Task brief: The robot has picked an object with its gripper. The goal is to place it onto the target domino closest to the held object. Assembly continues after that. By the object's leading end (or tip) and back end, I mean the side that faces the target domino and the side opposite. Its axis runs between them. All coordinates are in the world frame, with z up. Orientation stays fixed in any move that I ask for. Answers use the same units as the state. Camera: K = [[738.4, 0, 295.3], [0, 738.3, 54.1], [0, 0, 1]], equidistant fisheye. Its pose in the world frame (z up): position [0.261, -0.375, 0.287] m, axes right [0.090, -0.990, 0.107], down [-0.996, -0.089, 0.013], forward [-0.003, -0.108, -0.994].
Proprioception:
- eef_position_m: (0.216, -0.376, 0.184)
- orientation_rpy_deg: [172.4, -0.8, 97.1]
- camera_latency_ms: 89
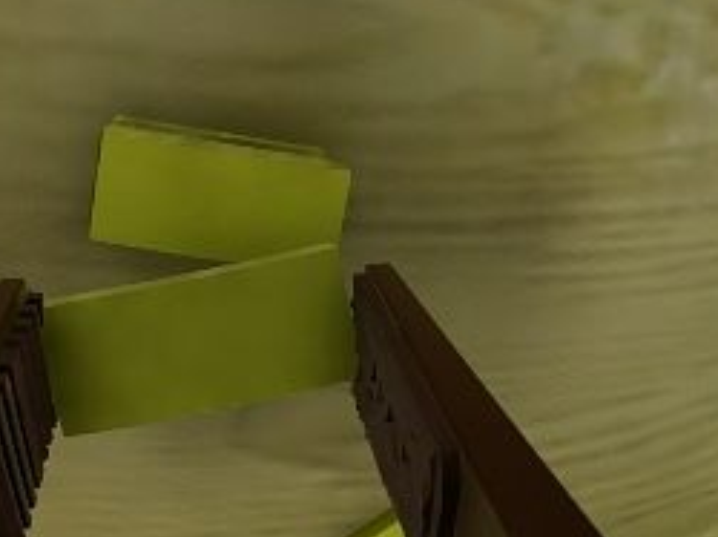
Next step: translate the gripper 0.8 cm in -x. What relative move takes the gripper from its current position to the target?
(-0.008, 0.000, 0.000)
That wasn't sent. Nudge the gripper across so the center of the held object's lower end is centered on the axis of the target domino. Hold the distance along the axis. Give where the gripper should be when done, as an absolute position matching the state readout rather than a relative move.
(0.231, -0.378, 0.184)
